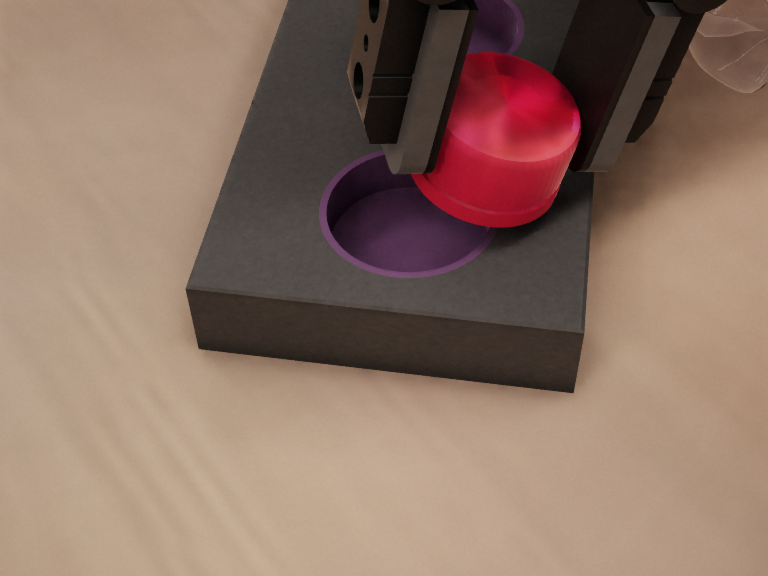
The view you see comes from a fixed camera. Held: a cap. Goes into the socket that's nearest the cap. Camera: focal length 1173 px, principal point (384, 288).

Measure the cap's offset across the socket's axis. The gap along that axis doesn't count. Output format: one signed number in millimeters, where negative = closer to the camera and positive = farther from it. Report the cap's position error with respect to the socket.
3.1
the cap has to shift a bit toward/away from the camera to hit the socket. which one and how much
toward, 3.1 mm
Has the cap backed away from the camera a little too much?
Yes
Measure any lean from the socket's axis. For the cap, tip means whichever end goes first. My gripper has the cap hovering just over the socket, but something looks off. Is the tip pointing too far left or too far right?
Too far left.
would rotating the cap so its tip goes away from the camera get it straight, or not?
no
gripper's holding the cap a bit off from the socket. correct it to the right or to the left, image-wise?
to the left
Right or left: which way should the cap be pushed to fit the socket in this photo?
It should be pushed to the left.
